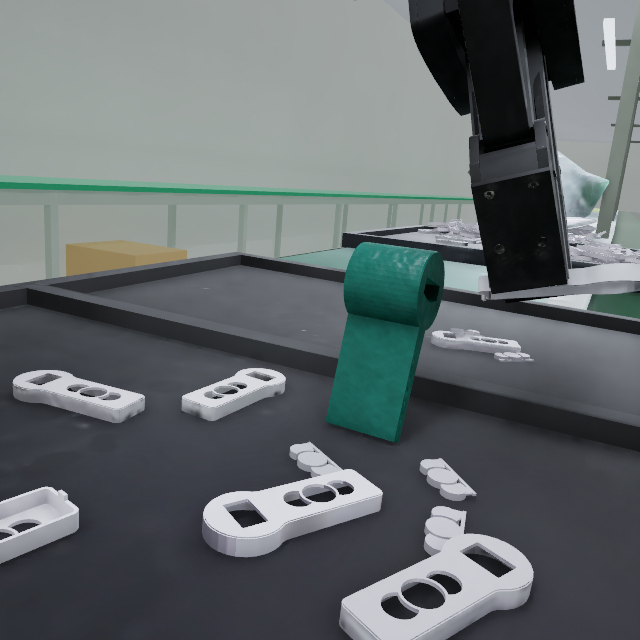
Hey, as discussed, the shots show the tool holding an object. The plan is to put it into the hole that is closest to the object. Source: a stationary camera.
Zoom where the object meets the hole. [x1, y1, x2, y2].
[280, 140, 640, 500]
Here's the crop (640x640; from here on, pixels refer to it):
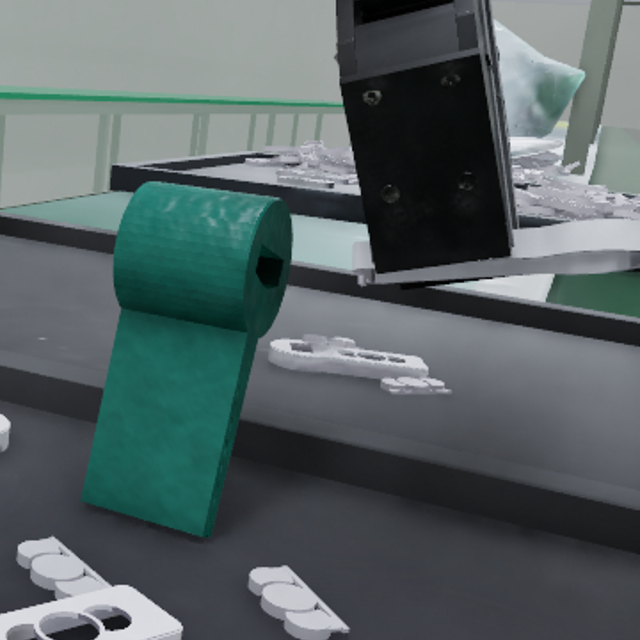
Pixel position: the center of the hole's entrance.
[269, 269]
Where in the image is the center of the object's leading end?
[359, 267]
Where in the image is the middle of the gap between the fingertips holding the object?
[449, 257]
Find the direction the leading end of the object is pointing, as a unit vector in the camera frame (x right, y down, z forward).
[-0.89, 0.05, 0.45]
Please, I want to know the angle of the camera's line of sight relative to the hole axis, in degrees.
73°
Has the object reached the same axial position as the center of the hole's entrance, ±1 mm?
No
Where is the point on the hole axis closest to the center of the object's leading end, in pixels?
[358, 284]
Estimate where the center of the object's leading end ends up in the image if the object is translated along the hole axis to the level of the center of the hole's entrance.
[269, 253]
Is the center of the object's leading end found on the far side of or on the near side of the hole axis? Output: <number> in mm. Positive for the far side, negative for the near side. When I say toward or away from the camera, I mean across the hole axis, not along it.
-2.0
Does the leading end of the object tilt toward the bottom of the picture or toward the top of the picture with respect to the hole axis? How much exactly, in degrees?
Down, 13°
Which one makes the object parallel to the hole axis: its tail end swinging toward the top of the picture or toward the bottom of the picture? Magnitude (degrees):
Down, 13°
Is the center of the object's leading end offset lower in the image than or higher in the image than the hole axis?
Higher
